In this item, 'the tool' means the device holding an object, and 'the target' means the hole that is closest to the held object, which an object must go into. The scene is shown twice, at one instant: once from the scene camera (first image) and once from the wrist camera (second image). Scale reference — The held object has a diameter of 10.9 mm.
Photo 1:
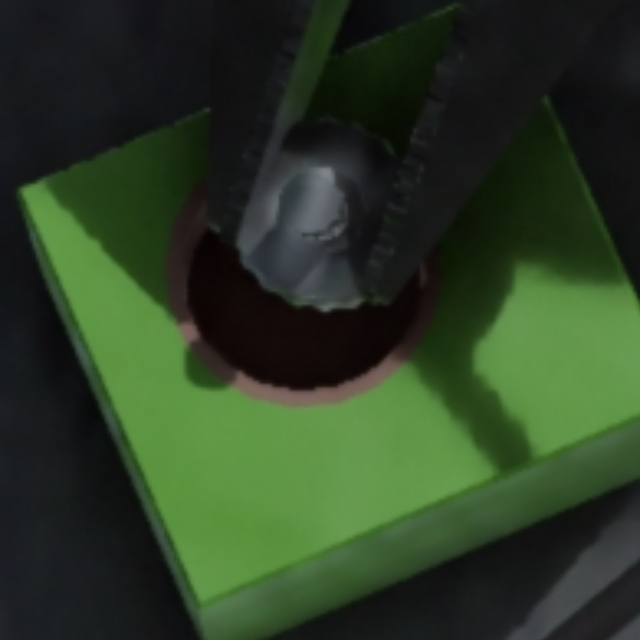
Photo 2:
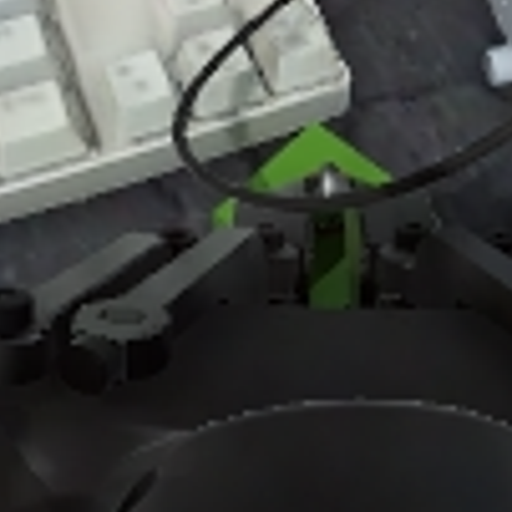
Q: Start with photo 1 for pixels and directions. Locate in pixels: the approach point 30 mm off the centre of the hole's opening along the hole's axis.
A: [298, 167]
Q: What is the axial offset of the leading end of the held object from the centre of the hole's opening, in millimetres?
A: 3.2 mm
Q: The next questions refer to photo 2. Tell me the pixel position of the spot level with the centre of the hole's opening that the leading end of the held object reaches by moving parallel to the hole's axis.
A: [325, 214]
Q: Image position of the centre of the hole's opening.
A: [327, 202]
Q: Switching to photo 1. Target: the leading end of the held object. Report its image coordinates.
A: [330, 218]
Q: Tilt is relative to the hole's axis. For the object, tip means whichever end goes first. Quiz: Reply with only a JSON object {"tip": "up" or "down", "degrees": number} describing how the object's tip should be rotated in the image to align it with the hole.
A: {"tip": "down", "degrees": 7}
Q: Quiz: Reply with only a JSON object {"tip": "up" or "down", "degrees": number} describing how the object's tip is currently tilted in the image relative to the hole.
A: {"tip": "up", "degrees": 7}
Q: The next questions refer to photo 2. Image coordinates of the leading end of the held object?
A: [325, 207]
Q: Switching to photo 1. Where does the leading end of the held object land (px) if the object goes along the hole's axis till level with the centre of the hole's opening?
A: [331, 228]
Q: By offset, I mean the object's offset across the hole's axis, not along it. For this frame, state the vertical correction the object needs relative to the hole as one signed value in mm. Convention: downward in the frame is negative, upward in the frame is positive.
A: -2.5 mm
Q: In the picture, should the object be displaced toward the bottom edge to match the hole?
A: Yes
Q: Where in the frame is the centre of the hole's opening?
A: [303, 270]
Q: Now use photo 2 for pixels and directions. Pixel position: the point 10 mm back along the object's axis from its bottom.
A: [328, 177]
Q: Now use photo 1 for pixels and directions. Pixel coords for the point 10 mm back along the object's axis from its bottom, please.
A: [313, 206]
